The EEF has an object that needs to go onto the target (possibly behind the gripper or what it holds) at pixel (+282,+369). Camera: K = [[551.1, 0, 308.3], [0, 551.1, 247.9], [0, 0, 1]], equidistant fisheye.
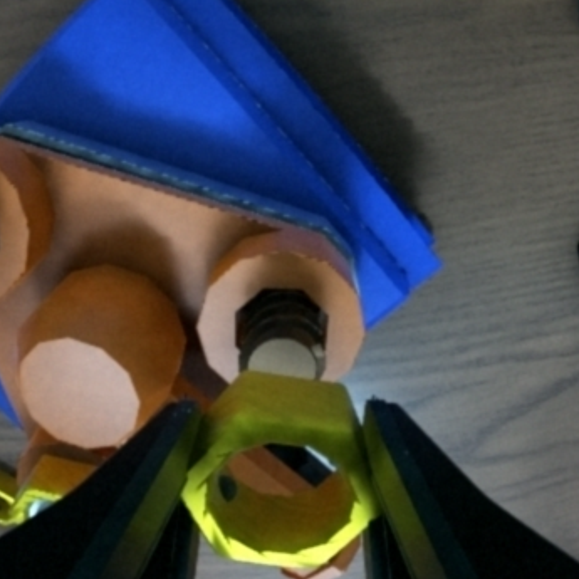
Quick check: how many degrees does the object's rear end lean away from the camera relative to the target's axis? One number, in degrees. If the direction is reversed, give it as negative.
-5
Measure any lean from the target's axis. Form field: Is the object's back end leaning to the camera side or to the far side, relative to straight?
The back end leans 5° to the camera side.
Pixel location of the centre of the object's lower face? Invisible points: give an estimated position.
[281, 447]
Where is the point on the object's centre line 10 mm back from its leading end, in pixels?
[280, 479]
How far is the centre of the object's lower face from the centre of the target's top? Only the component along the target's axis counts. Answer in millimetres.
28.1 mm
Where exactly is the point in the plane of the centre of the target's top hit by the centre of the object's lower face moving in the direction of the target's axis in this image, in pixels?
[281, 369]
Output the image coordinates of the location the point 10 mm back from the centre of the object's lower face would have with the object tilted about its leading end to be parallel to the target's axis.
[281, 483]
